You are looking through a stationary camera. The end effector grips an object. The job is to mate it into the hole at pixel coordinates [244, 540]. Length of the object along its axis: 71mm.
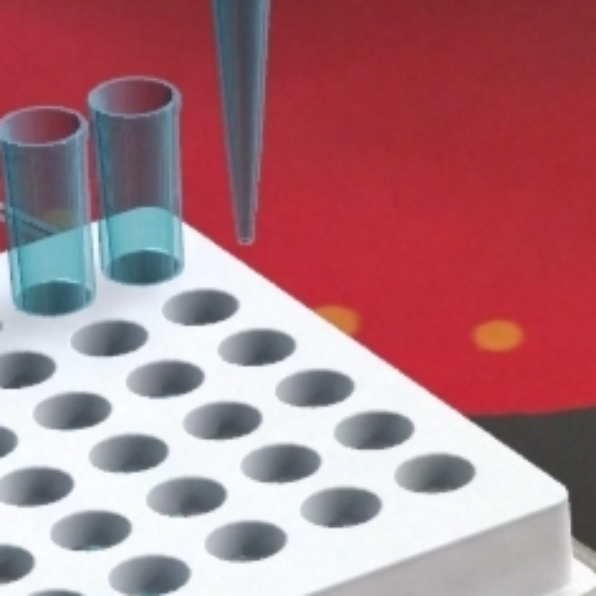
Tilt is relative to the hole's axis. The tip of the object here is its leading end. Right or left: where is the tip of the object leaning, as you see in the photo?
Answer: left
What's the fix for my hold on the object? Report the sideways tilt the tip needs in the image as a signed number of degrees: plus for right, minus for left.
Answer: 2.2°
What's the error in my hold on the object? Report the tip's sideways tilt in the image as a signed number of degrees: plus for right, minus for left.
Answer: -2.2°
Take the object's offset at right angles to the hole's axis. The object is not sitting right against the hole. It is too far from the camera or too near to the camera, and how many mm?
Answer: Too far from the camera, by 3.6 mm.
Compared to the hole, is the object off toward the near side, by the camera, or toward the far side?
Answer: Toward the far side, 3.6 mm.
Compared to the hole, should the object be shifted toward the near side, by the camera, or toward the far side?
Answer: Toward the near side, 3.6 mm.
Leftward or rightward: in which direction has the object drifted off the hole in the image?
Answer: Rightward
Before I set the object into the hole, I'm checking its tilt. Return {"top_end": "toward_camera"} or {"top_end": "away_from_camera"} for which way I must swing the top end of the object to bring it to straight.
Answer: {"top_end": "toward_camera"}
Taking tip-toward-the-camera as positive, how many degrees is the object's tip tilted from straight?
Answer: 2.7 degrees
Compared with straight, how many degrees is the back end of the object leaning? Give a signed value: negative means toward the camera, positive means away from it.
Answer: +2.7°
